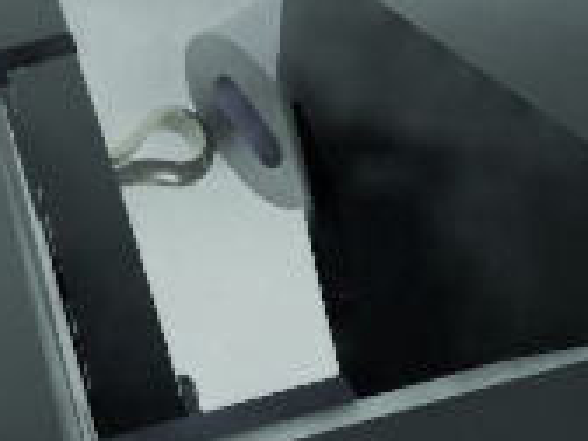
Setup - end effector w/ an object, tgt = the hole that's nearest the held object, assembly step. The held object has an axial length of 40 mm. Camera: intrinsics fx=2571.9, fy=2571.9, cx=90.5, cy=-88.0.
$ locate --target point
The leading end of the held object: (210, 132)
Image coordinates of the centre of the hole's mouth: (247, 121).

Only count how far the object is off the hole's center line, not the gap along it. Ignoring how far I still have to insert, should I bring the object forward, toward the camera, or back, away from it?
I should bring it forward.

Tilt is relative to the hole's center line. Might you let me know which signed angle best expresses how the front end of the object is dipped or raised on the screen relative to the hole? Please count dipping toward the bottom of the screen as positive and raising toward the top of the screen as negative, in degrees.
+10°

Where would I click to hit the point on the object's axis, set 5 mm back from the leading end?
(153, 153)

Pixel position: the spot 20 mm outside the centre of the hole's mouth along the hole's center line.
(31, 257)

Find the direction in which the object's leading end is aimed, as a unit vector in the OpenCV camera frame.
[0.87, -0.28, 0.39]

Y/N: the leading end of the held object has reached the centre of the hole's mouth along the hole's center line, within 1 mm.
Yes

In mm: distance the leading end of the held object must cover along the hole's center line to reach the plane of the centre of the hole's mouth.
0.1 mm

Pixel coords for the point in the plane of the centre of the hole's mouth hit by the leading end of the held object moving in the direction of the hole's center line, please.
(211, 131)

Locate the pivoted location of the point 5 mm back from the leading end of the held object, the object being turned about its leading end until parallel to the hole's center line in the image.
(159, 164)
